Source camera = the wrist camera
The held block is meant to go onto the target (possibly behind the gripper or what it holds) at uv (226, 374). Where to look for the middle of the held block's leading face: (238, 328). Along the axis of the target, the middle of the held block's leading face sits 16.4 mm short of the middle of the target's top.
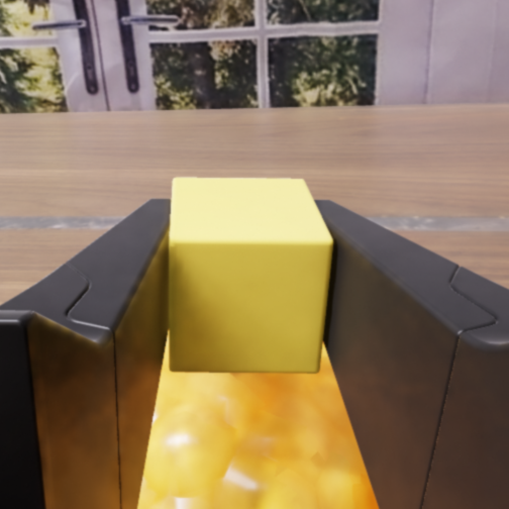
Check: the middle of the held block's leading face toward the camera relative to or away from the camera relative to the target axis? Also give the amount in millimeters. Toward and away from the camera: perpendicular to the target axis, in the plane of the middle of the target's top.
Toward, 7 mm

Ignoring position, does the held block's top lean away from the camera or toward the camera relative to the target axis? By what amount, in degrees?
Away, 1°

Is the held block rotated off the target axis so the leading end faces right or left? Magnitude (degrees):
Left, 5°

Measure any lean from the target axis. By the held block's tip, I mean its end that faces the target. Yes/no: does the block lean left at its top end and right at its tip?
no
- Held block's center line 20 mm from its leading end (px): (243, 229)
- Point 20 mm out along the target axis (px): (221, 290)
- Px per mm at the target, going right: 5.0
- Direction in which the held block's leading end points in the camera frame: [-0.01, 0.94, 0.35]
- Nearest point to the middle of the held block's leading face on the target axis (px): (222, 306)
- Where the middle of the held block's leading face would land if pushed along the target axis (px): (241, 398)
